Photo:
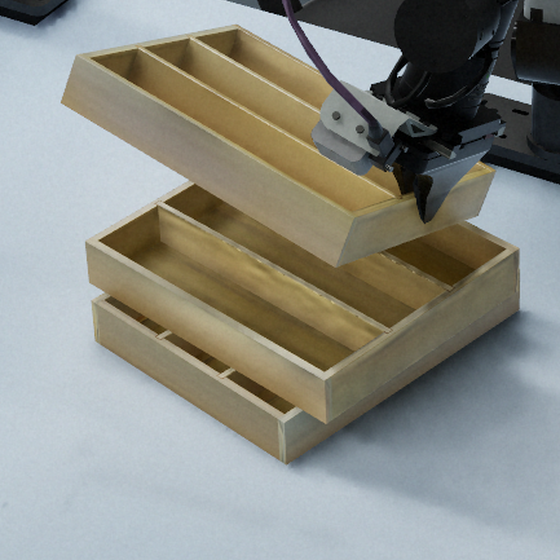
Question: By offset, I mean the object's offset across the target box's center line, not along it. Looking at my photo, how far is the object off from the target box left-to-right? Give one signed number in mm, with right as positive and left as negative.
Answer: -17.7 mm
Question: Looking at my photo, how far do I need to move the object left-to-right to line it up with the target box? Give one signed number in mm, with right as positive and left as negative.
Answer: +17.7 mm
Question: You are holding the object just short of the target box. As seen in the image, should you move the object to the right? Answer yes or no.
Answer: Yes
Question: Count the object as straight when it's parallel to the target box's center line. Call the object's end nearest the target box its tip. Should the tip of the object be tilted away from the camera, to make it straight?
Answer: Yes
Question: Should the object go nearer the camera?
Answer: Yes
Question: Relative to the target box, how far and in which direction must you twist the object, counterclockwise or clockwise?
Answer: Twist it 9° clockwise.
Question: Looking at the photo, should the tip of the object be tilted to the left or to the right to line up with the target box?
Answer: To the right.
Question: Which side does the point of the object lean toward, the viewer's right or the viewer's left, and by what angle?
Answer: The viewer's left, 21°
